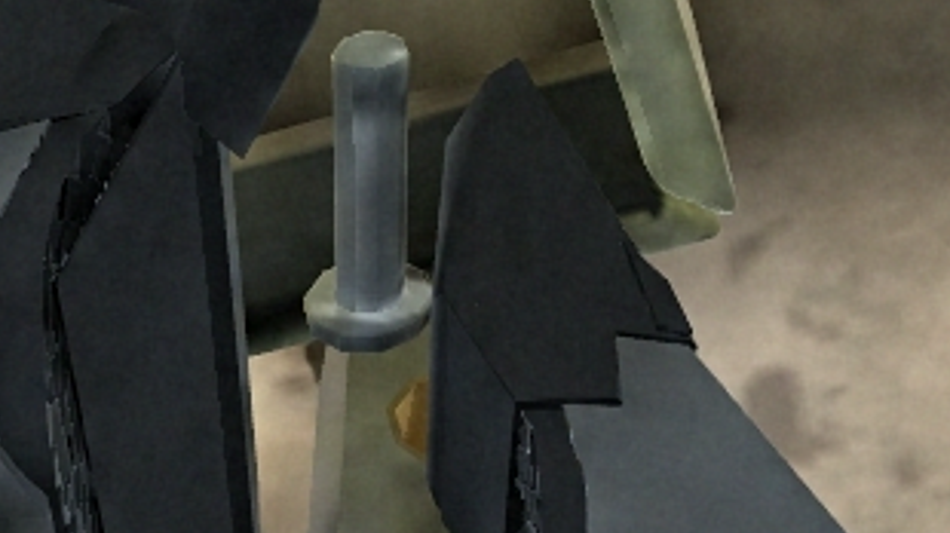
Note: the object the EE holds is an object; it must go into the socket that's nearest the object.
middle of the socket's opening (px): (474, 420)
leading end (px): (370, 313)
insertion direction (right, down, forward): [-0.14, 0.83, 0.55]
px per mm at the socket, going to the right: 12.9
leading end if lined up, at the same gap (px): (500, 310)
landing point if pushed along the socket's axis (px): (349, 425)
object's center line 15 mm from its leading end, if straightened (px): (403, 137)
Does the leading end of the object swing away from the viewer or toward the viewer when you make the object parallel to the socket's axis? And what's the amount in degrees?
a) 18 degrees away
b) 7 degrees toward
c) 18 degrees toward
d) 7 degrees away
b
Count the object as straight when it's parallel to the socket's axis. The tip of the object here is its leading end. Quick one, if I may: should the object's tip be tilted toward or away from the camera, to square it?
Toward
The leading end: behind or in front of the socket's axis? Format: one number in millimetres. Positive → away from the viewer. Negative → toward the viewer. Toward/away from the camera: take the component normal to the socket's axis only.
-4
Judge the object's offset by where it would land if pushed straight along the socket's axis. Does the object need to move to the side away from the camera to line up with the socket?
Yes
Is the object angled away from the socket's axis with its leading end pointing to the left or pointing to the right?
right
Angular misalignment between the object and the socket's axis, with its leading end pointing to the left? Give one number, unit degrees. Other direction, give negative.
-8
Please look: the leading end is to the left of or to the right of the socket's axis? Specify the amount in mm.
left, 9 mm
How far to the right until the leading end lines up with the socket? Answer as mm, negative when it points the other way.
+9
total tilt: 10 degrees
